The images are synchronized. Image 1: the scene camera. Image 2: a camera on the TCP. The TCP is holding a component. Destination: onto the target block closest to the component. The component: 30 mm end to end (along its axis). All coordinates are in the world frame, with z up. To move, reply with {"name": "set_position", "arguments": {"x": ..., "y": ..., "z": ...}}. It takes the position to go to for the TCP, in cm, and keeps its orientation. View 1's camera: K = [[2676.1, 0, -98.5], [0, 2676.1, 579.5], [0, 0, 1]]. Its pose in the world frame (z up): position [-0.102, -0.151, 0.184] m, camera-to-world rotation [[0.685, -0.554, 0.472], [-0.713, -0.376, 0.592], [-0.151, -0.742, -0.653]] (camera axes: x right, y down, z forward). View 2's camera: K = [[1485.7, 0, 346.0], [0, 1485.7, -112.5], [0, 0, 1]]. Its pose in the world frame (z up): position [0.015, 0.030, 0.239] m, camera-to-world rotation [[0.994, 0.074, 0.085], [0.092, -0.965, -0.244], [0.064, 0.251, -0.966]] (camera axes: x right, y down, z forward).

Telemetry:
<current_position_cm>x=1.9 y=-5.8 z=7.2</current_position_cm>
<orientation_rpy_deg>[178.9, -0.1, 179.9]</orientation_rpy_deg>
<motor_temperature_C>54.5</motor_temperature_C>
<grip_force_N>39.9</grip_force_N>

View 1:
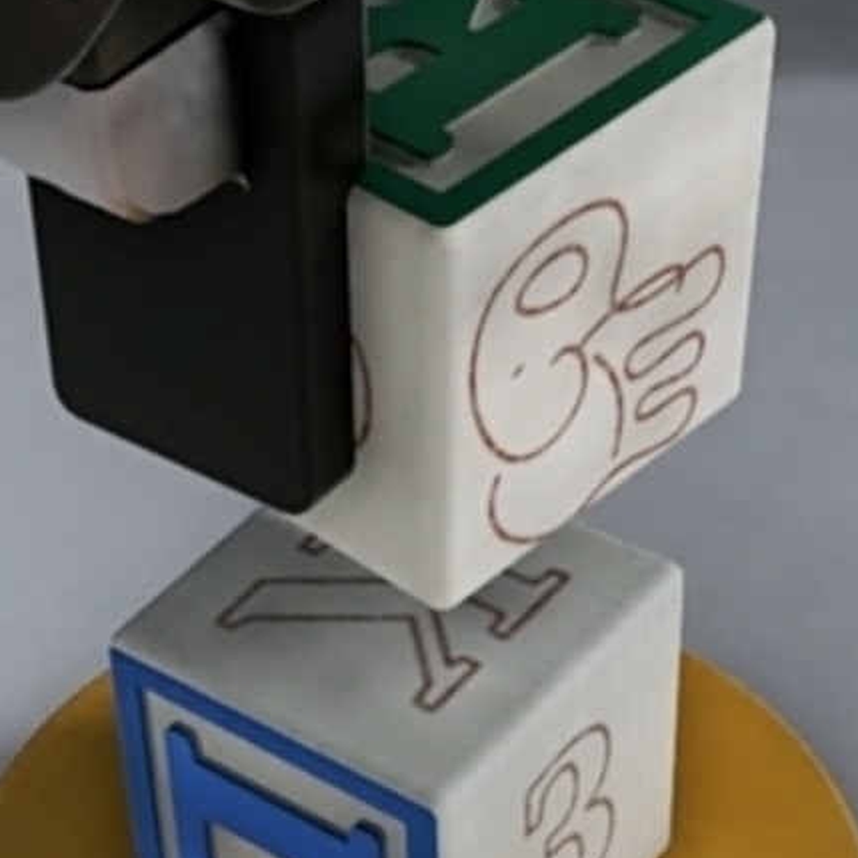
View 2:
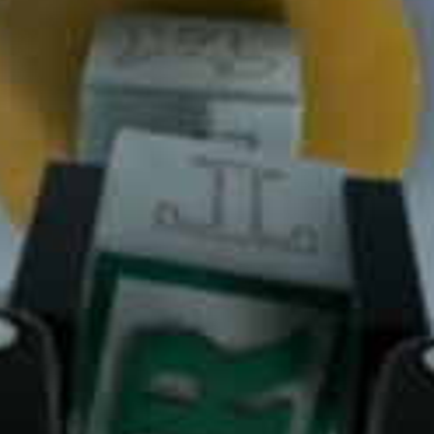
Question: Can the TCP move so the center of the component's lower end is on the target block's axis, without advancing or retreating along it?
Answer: {"name": "set_position", "arguments": {"x": 1.5, "y": -5.8, "z": 7.2}}
